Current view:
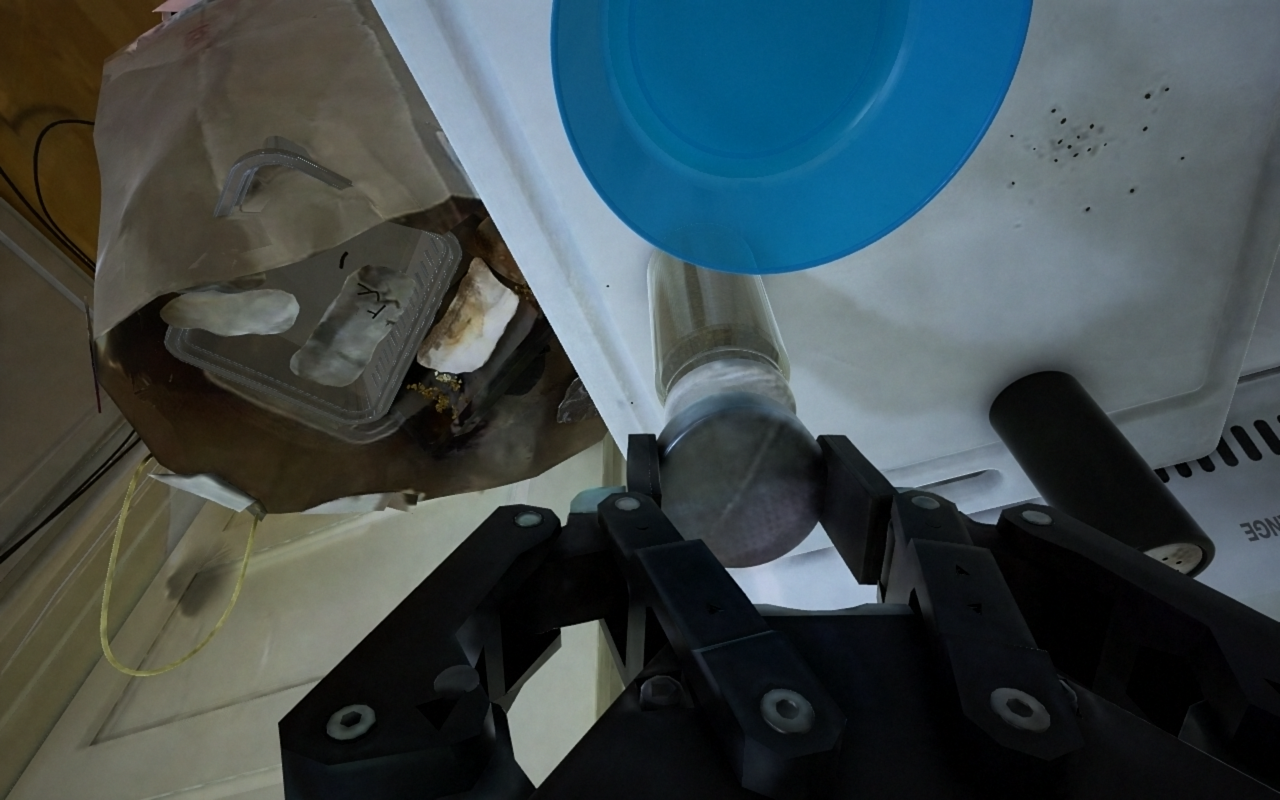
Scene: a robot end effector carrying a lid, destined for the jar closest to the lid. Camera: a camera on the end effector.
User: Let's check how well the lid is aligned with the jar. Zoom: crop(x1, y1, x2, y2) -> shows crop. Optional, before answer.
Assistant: crop(500, 280, 810, 590)
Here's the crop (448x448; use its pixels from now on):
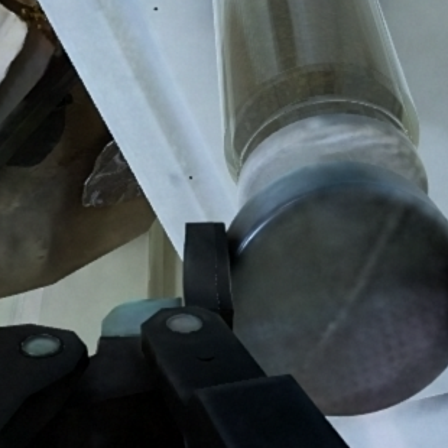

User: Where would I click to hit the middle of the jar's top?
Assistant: (333, 205)

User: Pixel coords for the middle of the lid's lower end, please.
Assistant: (334, 273)

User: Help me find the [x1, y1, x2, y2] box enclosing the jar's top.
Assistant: [238, 130, 429, 272]

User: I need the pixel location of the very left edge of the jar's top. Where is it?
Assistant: (239, 223)

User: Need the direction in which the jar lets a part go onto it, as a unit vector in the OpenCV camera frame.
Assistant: [-0.03, -0.64, 0.76]

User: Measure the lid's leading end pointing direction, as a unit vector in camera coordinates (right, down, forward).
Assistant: [-0.03, -0.31, 0.95]

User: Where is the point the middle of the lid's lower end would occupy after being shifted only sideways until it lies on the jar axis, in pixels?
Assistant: (346, 270)

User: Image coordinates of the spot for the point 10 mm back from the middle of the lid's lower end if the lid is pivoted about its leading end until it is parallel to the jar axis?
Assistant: (342, 314)

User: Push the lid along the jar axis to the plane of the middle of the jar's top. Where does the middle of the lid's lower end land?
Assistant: (322, 208)

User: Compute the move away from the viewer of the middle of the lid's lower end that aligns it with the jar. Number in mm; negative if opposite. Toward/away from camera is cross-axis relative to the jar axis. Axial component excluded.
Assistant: 0

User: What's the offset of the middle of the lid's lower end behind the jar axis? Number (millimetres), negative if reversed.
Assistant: 0

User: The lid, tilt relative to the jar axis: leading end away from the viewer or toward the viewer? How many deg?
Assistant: away, 21.4°
